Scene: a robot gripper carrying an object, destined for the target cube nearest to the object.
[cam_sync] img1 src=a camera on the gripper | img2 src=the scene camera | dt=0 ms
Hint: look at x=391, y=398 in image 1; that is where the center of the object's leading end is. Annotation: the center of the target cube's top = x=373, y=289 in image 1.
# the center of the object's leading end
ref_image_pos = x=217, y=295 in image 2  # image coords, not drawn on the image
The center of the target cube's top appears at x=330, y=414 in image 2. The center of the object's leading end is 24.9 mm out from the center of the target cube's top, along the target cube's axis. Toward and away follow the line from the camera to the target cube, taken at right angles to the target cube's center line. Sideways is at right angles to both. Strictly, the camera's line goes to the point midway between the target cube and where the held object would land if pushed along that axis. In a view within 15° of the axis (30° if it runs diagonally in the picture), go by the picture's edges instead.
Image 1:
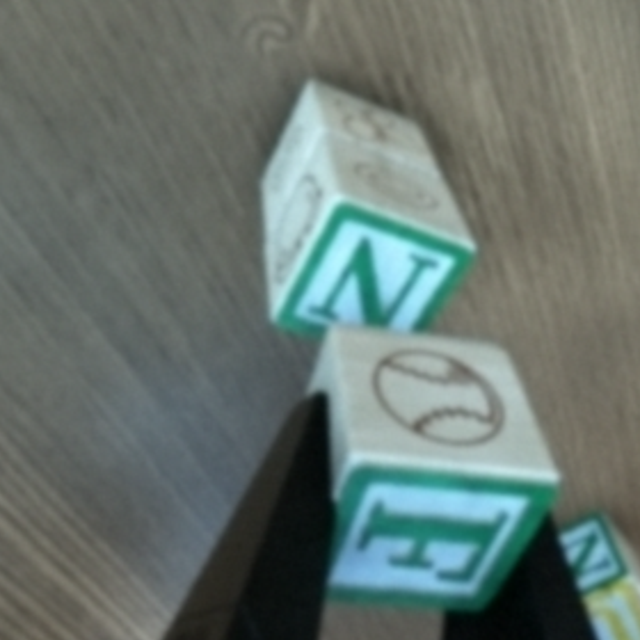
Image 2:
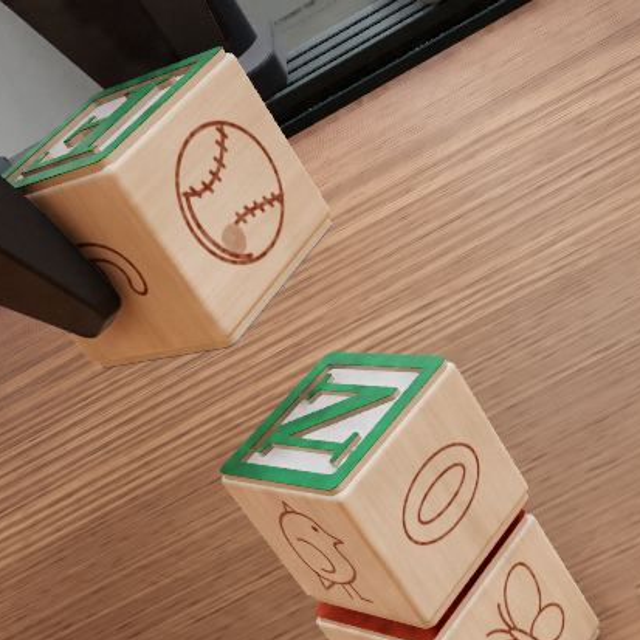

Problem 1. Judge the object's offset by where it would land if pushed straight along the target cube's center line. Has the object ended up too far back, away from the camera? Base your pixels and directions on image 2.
Yes
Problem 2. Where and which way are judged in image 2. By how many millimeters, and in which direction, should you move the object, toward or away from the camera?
3 mm toward the camera
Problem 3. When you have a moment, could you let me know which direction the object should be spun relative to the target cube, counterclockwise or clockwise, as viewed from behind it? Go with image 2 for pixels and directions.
Clockwise
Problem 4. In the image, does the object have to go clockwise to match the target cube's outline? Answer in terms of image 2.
Yes.
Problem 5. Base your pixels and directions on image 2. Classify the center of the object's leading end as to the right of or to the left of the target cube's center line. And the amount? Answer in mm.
4 mm left
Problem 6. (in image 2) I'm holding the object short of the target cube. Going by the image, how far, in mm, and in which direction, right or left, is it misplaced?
4 mm, left
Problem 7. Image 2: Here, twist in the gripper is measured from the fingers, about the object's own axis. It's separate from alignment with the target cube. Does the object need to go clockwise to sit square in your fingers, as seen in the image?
Yes
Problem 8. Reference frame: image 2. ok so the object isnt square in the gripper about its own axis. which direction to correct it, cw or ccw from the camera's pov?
cw
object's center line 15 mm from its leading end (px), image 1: x=407, y=466
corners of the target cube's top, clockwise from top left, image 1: x=338, y=200, x=478, y=252, x=403, y=364, x=272, y=324
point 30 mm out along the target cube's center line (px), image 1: x=402, y=398
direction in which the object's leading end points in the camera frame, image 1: [-0.10, -0.62, 0.78]
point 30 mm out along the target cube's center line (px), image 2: x=223, y=259
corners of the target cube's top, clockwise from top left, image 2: x=327, y=350, x=448, y=355, x=333, y=491, x=215, y=472
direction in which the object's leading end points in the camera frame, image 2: [0.47, 0.75, 0.46]
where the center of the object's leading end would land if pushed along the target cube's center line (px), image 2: x=304, y=420
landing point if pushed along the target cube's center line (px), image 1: x=369, y=310
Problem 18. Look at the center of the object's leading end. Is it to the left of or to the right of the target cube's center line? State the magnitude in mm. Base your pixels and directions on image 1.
2 mm left
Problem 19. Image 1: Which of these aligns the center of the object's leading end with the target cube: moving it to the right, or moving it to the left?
right
